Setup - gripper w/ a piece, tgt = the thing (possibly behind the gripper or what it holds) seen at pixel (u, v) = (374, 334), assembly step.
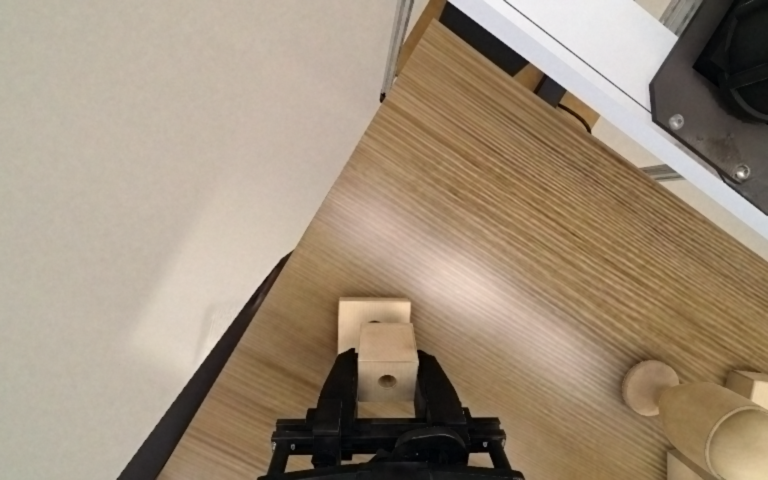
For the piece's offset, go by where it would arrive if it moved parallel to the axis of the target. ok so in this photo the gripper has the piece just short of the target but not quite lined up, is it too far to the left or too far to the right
too far to the right

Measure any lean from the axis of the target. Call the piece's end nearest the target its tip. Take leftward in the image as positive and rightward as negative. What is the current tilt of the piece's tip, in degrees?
-5°

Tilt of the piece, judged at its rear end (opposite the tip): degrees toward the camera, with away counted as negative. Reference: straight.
-18°

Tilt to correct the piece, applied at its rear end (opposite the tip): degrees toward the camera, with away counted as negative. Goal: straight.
18°

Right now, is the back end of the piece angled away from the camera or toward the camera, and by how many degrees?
Away from the camera, 18 degrees
